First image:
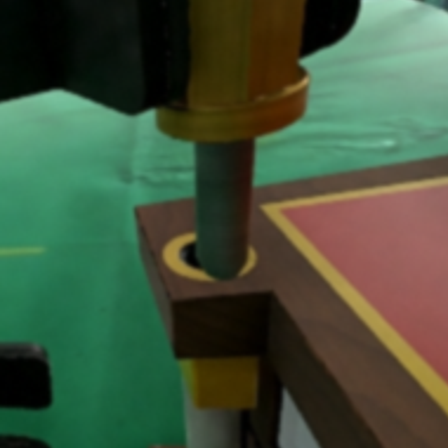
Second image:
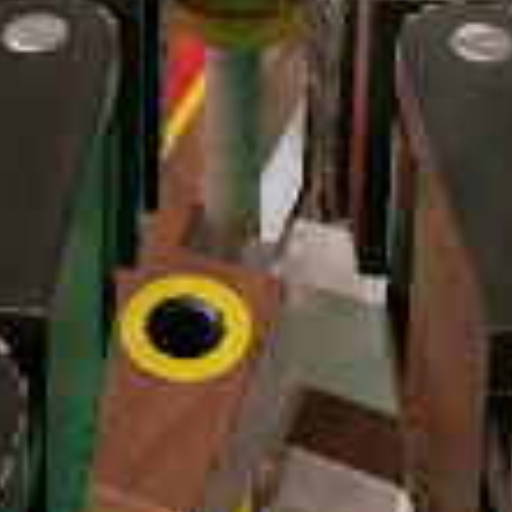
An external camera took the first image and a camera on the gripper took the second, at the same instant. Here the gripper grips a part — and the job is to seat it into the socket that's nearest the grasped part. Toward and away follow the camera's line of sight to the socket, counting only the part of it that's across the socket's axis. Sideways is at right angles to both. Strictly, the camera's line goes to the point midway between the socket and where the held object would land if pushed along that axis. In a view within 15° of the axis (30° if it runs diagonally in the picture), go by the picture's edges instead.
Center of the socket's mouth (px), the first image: (207, 254)
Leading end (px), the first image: (221, 272)
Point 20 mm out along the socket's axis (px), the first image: (204, 146)
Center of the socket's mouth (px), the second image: (185, 325)
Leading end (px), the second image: (230, 224)
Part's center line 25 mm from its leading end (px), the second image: (235, 7)
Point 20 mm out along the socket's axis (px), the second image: (188, 149)
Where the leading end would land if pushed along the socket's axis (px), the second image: (229, 261)
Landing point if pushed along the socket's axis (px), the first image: (221, 295)

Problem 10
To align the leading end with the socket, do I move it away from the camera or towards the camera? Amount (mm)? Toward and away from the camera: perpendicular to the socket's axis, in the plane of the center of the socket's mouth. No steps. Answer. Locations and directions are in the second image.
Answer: Towards, 9 mm

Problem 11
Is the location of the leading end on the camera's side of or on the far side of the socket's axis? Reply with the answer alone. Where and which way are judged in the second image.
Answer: Far side

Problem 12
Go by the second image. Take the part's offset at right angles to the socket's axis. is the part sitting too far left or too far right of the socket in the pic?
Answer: too far right

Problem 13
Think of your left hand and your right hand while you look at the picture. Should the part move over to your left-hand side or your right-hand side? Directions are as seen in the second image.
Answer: It should move over to the left-hand side.

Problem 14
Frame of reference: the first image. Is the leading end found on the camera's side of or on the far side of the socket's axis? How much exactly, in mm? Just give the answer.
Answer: Camera's side, 10 mm

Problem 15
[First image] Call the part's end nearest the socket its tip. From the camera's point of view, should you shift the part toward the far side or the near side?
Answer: The far side
